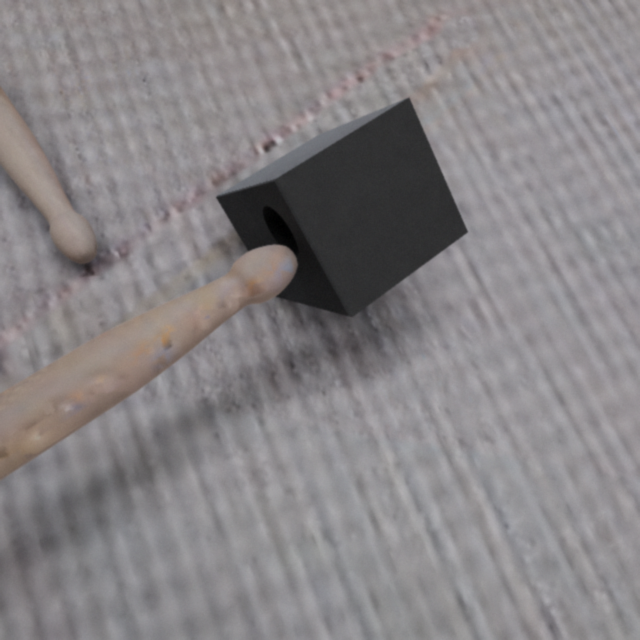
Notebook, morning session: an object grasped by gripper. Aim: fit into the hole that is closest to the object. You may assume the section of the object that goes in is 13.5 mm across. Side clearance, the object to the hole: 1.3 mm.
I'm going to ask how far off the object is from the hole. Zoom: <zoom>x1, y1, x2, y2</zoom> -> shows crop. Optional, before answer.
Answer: <zoom>70, 170, 350, 450</zoom>
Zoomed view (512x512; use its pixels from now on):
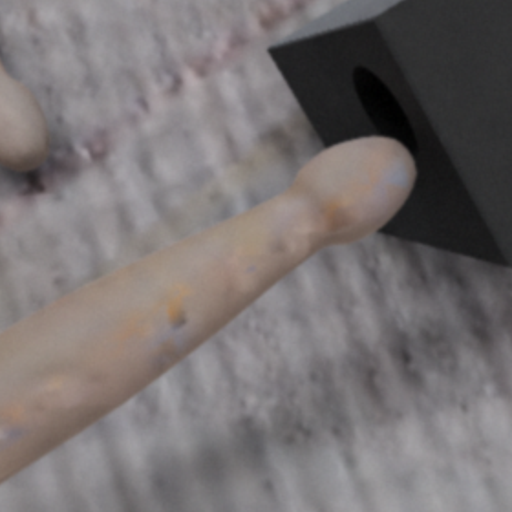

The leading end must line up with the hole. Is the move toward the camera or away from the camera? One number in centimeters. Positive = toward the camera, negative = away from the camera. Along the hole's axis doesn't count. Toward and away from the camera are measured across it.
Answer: -0.52

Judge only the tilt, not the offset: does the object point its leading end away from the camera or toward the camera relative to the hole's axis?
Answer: Away

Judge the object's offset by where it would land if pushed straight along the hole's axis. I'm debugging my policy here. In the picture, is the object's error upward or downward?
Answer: Downward
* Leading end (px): x=406, y=156
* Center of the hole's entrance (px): x=384, y=113
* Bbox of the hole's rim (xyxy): [353, 65, 417, 159]
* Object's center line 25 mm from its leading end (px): x=265, y=244
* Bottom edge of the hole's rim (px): x=414, y=159
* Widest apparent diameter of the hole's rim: 109 px
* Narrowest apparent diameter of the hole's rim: 33 px
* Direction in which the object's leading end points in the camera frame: [0.76, -0.53, 0.39]
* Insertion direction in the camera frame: [0.78, -0.56, 0.28]
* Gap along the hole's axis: 0.24 cm
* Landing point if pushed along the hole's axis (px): x=419, y=147
